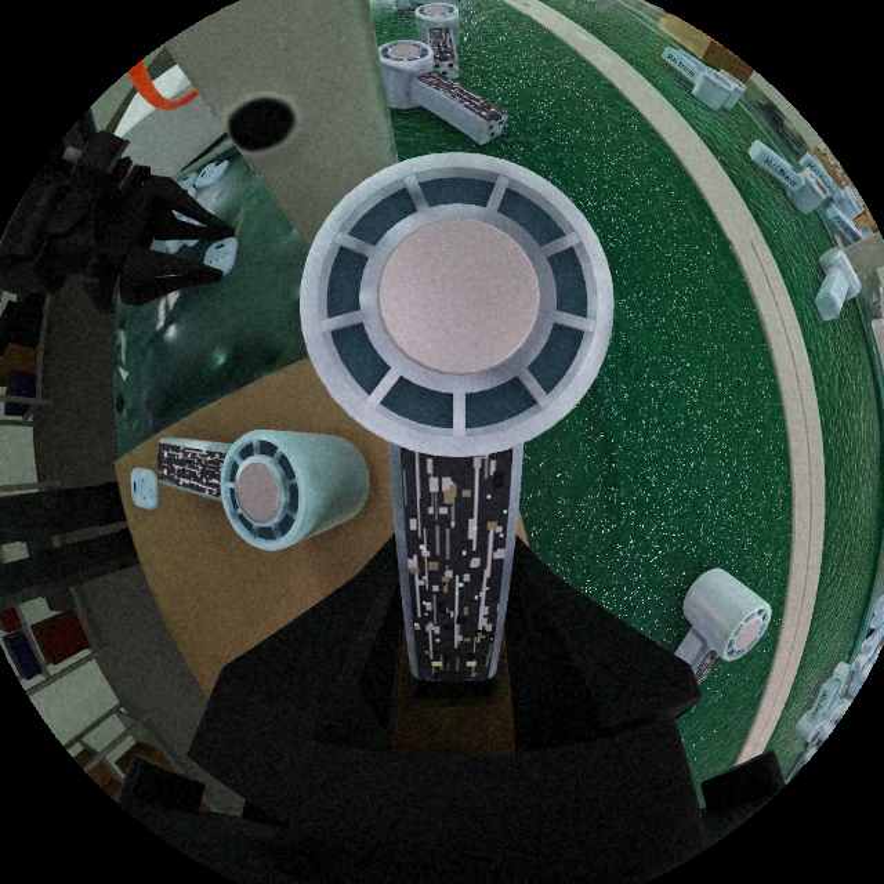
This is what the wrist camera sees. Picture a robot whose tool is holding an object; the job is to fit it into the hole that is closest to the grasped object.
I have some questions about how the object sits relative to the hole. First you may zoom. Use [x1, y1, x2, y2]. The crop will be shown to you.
[290, 370, 670, 750]
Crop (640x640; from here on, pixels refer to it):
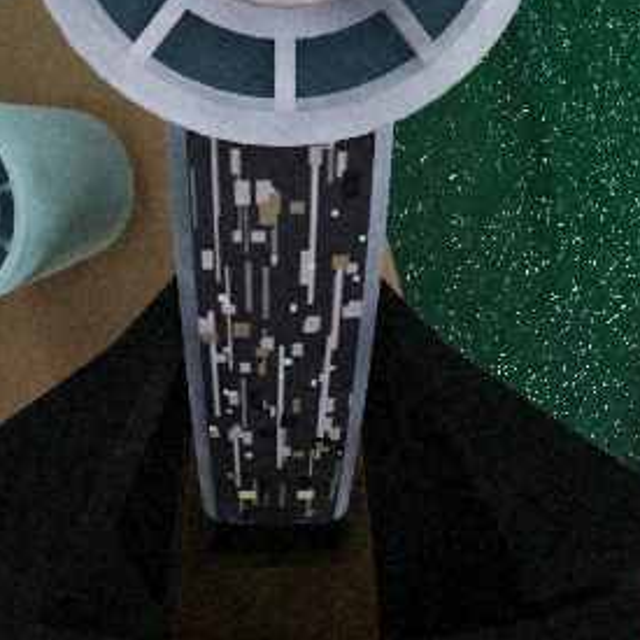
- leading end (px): [275, 471]
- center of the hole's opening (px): [276, 494]
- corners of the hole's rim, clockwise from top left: [209, 442], [340, 439], [354, 549], [200, 552]
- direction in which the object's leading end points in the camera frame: [0.01, 0.96, 0.29]
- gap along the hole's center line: 10.7 mm
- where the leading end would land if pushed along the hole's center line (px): [275, 494]
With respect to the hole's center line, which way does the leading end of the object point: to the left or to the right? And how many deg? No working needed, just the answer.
1° left
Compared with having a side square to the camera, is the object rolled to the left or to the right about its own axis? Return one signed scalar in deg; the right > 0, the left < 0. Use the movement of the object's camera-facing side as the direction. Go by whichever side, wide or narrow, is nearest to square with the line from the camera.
1
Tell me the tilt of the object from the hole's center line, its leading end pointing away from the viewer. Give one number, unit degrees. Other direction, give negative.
-3
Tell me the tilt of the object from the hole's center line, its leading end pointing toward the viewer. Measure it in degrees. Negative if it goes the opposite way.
3
